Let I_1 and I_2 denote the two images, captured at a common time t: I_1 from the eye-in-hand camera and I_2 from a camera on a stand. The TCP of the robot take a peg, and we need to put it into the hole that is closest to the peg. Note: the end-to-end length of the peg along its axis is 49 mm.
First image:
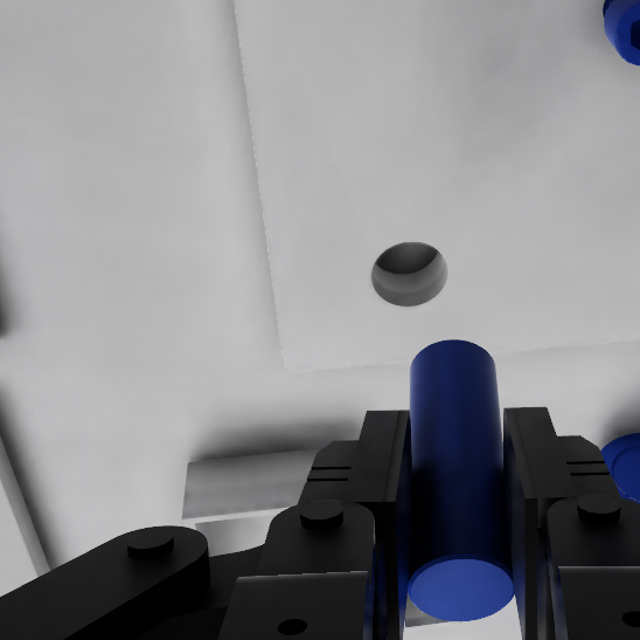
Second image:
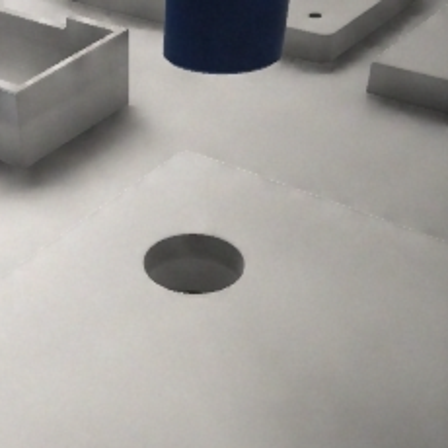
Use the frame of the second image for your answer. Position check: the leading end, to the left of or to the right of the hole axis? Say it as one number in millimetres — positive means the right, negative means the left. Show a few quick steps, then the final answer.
Leading end at x=221, y=55, hole at x=193, y=262
Gap along the axis ≈ 41.6 mm
Pushed straight in, it lands at x=205, y=284
Its miss has a component of 13.6 px to the right
Scale that way ≈ 5.95 px/mm
Offset = 13.6 / 5.95 = 2.3 mm
=> 2.3
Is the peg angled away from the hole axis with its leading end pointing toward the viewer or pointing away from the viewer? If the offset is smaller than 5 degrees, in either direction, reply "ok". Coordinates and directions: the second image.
toward
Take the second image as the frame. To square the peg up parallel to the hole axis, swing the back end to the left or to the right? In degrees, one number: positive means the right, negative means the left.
-1
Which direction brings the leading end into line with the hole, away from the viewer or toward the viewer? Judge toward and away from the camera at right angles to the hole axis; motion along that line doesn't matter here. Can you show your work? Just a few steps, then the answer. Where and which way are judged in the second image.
The second image: leading end at x=221, y=55, hole at x=193, y=262
The first image: leading end at x=452, y=370, hole at x=410, y=275
Let g be the gap along the axis, d the offset away from the second image's camera, and s the offset to the right in the second image
s ≈ 2.3 mm
In the second image it looks 29.3 mm out along the axis: 0.79 g + 0.61 d - 0.01 s = 29.3
In the first image it looks 4.4 mm across the axis (right is positive): -0.9 d - 0.44 s = 4.4
Solving: g = 41.8 mm, d = -6.0 mm
=> away
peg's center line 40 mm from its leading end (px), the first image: x=460, y=542
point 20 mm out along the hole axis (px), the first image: x=420, y=327
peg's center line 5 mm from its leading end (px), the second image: x=224, y=20
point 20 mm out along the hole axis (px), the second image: x=198, y=164
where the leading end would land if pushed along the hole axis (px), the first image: x=426, y=253
